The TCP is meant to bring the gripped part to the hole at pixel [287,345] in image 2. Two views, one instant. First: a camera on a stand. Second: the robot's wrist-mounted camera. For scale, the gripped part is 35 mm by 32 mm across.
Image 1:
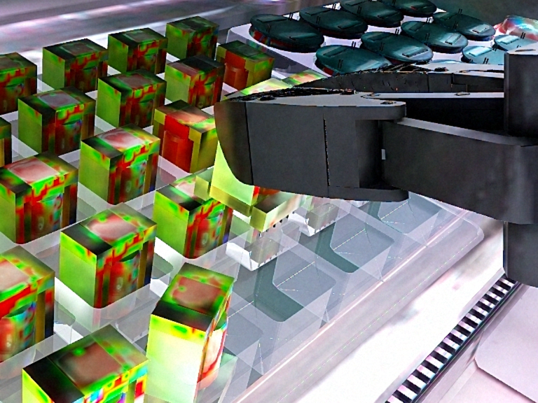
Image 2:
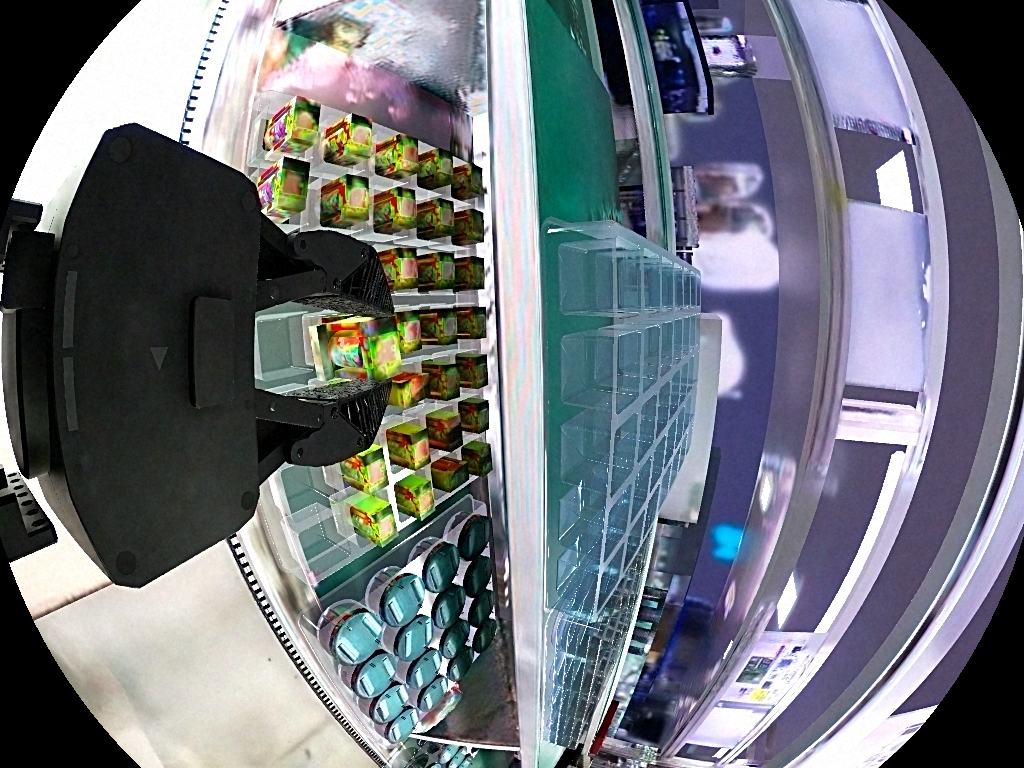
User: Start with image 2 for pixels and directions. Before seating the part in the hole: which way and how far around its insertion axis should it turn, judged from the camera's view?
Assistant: clockwise 5°
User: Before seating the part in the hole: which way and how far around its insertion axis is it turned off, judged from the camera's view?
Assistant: counterclockwise 5°
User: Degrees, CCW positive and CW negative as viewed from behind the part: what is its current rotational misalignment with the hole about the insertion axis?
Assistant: 5°
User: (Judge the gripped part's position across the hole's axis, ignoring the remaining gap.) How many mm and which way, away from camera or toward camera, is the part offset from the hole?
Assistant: 22.1 mm away from the camera.
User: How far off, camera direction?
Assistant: 22.1 mm too far from the camera.
